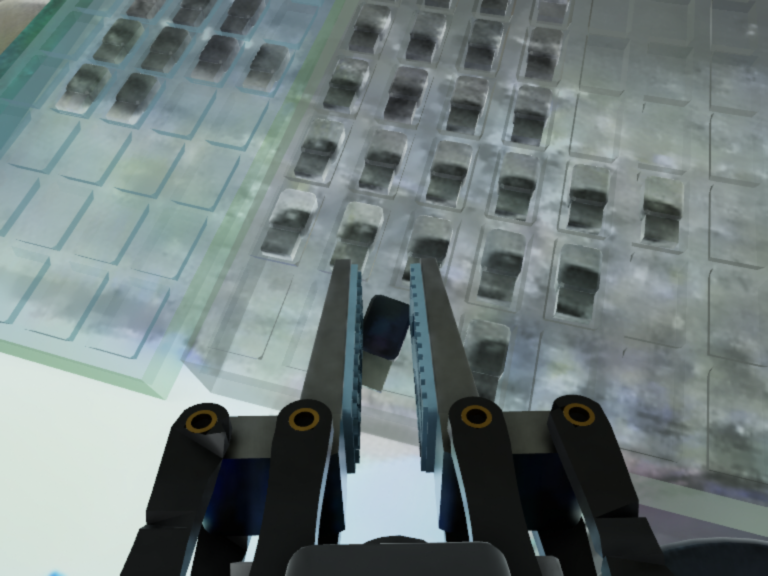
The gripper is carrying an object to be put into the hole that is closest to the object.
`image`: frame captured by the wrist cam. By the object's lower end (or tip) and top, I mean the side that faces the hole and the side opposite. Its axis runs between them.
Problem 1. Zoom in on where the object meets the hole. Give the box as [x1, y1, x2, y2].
[250, 220, 490, 460]
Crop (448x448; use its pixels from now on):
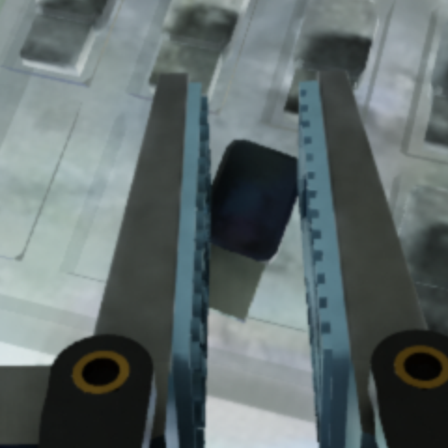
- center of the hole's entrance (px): [282, 231]
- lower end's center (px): [241, 233]
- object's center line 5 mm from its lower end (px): [241, 227]
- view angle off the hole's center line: 23.3 degrees
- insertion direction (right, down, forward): [0.04, 0.48, 0.88]
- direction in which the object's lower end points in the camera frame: [0.01, 0.28, 0.96]
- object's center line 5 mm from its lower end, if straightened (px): [240, 221]
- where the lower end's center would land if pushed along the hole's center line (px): [243, 251]

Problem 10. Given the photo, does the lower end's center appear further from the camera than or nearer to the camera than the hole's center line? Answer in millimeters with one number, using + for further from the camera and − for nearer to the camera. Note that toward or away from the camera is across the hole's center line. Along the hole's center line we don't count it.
-3

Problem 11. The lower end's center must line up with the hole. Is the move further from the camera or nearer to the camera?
further

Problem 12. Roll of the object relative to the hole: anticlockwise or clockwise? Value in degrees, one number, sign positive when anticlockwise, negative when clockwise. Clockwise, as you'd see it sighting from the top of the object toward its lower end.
-5.5

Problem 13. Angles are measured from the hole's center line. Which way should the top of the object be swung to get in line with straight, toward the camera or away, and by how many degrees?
Away from the camera, 12.6°

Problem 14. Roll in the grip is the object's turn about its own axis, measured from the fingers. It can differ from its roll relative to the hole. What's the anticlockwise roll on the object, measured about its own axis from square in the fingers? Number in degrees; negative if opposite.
-21.3
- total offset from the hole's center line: 8 mm
